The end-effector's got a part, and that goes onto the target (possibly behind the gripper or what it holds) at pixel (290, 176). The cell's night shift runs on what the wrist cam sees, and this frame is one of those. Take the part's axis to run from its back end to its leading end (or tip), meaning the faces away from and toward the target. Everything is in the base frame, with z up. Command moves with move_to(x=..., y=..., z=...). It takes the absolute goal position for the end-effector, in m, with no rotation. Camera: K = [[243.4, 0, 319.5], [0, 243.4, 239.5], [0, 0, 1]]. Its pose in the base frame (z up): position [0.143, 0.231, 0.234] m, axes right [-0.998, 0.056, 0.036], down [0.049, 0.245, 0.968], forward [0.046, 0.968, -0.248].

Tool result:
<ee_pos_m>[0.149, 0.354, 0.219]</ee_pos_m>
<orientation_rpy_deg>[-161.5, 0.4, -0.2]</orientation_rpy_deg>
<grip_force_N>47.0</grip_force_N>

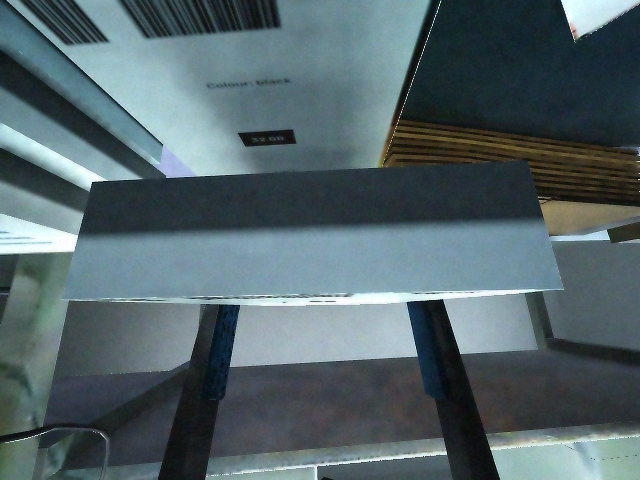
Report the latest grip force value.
47.0 N
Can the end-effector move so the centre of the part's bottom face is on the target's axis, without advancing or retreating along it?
move_to(x=0.162, y=0.341, z=0.219)
